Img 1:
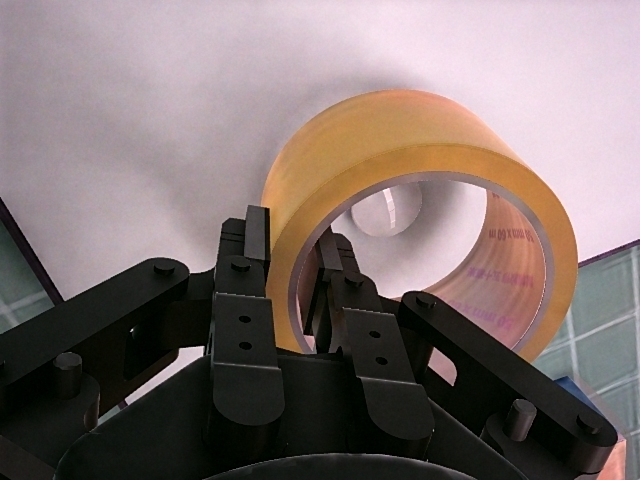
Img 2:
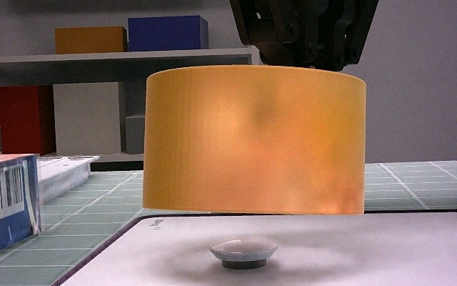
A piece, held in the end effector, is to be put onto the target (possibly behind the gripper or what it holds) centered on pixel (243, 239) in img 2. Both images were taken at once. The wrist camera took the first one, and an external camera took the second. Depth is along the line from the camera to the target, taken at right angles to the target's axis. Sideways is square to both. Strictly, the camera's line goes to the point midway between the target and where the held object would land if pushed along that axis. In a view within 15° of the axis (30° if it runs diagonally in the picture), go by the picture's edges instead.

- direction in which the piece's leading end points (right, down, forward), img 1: [-0.09, -0.47, 0.88]
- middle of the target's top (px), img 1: (389, 207)
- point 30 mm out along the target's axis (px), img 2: (240, 169)
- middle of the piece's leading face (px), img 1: (388, 214)
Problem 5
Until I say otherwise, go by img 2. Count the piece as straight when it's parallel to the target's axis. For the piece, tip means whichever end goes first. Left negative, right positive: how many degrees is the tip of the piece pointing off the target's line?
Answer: -3°
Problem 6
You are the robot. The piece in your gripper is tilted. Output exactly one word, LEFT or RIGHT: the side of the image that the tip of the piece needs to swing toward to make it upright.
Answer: RIGHT
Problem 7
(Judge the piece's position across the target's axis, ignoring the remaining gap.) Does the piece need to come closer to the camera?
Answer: Yes.
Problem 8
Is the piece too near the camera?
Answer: No
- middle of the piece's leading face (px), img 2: (252, 211)
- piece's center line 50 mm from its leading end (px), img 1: (417, 285)
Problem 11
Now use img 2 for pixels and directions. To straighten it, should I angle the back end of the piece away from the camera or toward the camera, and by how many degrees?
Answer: Toward the camera, 8 degrees
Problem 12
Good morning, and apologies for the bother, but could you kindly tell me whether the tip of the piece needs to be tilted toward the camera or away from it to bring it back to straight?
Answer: Away
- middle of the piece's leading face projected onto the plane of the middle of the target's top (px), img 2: (253, 237)
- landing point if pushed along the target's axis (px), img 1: (378, 202)
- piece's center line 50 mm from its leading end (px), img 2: (255, 96)
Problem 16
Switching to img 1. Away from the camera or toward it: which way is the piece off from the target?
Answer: toward
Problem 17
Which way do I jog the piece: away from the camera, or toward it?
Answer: away
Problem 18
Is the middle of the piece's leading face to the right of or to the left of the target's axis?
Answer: left
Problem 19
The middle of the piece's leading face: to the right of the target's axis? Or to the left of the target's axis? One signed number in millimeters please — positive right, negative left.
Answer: -2.1
